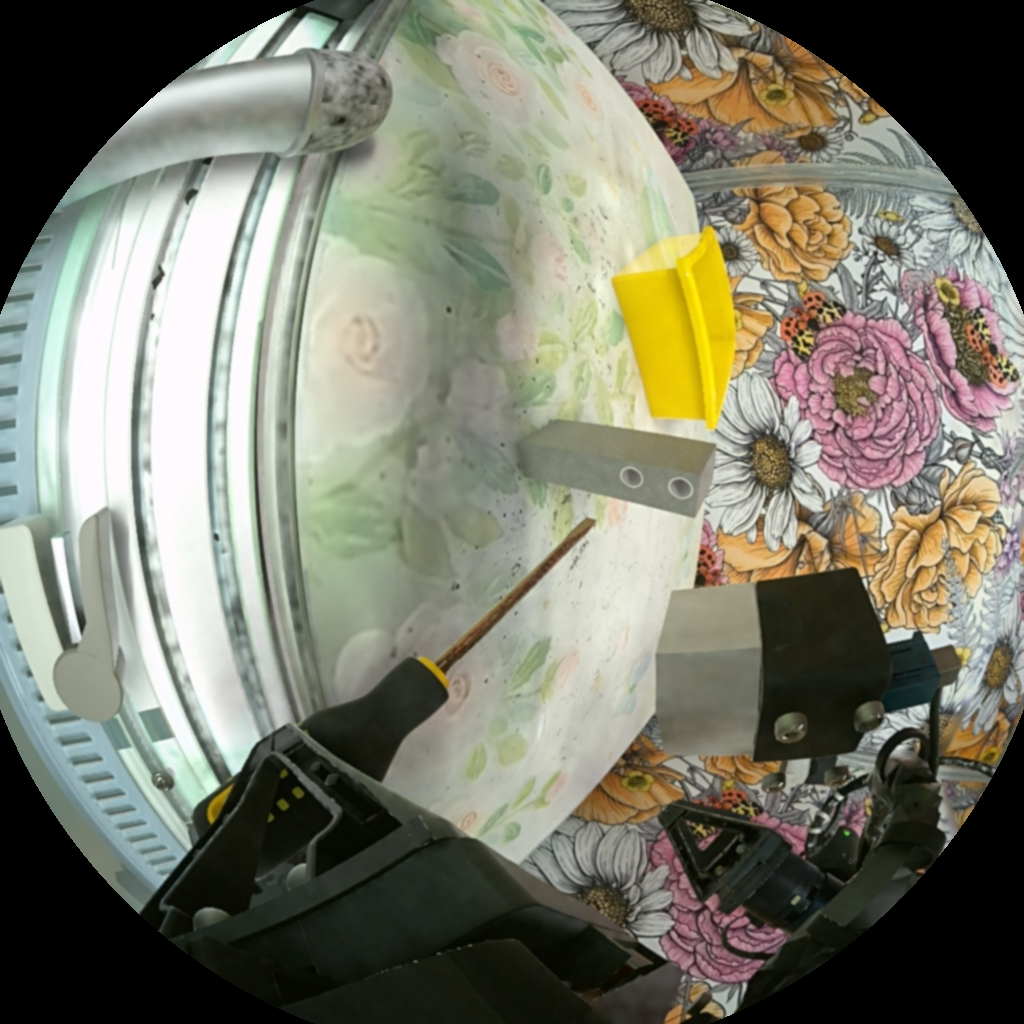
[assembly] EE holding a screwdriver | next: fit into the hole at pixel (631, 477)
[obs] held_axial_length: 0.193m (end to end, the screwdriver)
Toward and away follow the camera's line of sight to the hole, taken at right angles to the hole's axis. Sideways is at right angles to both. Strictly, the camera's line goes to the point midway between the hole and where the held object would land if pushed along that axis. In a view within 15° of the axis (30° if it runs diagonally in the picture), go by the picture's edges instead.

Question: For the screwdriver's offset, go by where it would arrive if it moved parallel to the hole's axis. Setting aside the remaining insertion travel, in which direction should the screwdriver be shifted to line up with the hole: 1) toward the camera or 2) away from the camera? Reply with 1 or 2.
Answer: 1
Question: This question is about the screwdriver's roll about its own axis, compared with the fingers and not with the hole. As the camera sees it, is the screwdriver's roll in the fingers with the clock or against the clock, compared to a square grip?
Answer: with the clock
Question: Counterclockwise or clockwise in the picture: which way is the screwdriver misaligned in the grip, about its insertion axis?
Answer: clockwise
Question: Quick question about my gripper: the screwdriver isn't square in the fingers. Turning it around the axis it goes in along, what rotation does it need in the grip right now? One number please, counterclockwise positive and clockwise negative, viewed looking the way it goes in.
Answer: 18°
